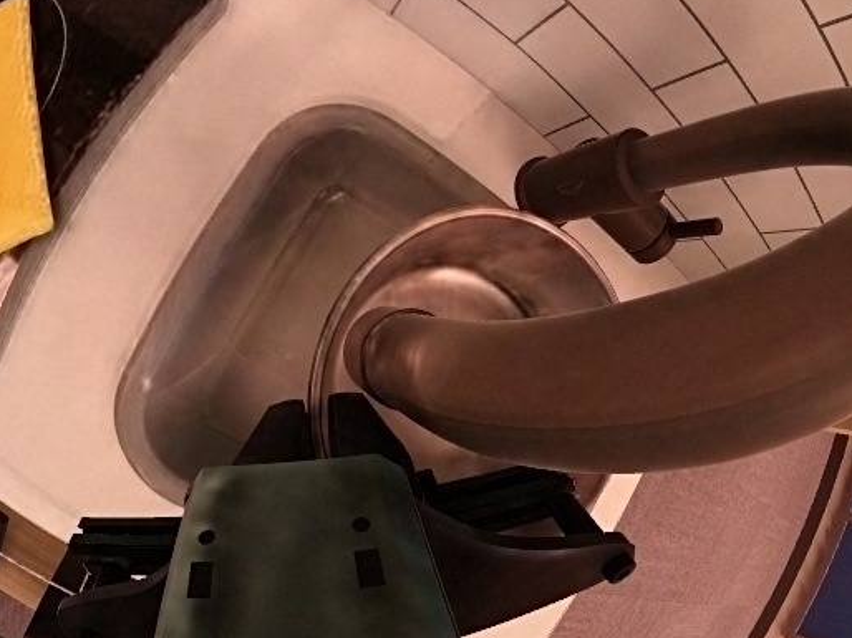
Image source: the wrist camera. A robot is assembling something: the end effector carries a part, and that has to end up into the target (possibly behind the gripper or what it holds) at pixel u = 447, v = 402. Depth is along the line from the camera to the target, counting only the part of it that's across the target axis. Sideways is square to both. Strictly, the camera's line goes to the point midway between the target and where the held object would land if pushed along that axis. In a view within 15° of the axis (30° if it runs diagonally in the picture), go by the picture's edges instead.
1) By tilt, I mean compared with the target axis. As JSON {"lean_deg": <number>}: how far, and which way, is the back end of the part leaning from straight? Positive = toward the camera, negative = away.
{"lean_deg": 2.0}
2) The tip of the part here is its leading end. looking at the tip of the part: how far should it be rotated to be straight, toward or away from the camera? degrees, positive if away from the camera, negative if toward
-2.0°
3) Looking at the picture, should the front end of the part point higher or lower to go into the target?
higher
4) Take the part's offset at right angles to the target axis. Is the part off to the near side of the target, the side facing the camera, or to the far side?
near
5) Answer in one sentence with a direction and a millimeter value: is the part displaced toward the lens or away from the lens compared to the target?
It is displaced 15 mm toward the lens.
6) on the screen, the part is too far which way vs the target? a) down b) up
b
